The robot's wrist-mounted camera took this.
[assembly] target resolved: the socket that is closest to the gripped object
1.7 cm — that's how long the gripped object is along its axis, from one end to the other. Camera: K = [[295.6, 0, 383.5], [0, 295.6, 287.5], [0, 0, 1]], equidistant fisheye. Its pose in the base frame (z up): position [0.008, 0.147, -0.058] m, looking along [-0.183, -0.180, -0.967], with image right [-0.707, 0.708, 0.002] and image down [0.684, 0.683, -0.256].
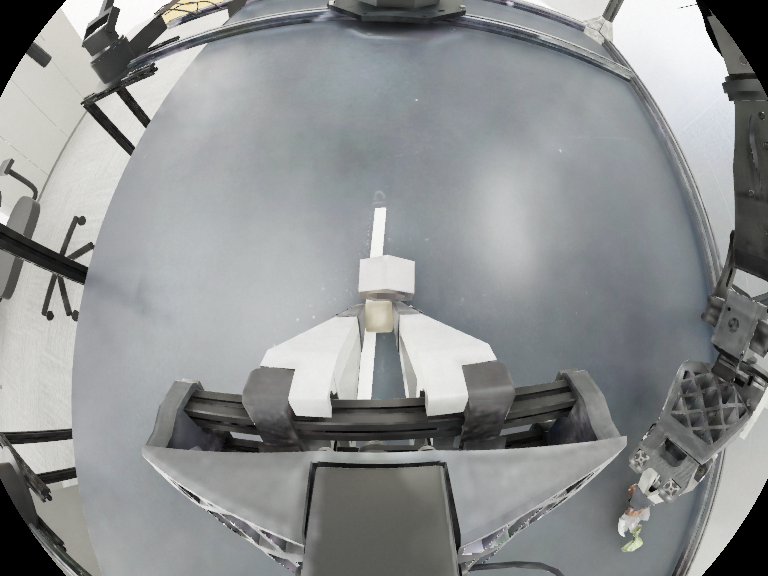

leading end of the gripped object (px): (378, 301)
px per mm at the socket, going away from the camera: 0.4
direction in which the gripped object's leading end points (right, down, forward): [-0.03, -0.97, 0.25]
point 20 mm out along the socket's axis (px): (384, 333)
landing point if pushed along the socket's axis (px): (378, 299)
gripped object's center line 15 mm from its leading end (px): (379, 328)
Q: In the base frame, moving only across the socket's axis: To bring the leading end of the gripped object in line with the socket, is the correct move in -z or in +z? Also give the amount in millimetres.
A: Hard to tell from this view: probably between 2.0 mm +z and 13.0 mm +z. I'd look again from closer, or from another side.
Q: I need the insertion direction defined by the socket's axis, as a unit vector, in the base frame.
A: [-0.73, -0.68, 0.00]
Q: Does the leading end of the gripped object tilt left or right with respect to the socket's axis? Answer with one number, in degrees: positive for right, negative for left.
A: -4
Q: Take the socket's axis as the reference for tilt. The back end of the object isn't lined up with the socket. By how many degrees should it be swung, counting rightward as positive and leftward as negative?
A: -4°
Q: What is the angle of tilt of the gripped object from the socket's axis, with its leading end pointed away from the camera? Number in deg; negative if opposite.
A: 0
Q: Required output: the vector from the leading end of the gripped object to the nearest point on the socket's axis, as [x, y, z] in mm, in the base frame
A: [-2.8, 3.0, 7.8]
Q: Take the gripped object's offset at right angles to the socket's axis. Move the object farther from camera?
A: No
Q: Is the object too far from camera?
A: Yes
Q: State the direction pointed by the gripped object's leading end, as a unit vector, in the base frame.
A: [-0.69, -0.73, 0.01]
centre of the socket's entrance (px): (386, 296)
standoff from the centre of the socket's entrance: 1.6 mm
